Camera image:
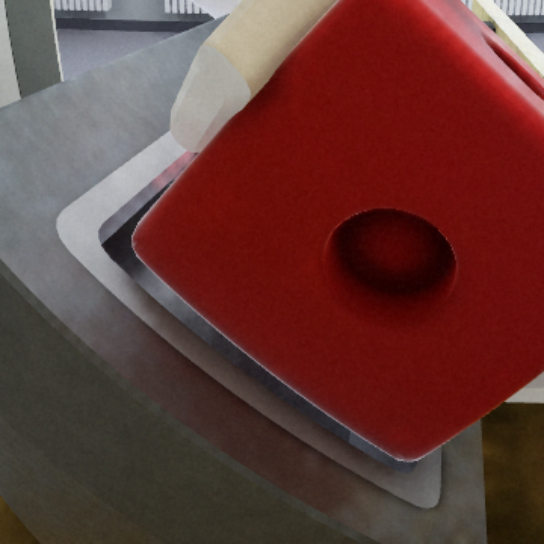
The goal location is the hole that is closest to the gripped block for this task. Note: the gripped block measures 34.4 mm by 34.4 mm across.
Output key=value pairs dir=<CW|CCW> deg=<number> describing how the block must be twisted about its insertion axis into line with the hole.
dir=CCW deg=2
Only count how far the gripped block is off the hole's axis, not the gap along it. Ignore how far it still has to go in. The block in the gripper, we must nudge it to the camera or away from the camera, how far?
Away from the camera, 3 mm.
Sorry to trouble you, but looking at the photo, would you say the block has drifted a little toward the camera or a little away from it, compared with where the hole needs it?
toward
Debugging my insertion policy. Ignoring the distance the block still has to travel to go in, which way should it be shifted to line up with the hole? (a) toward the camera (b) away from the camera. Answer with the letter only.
b
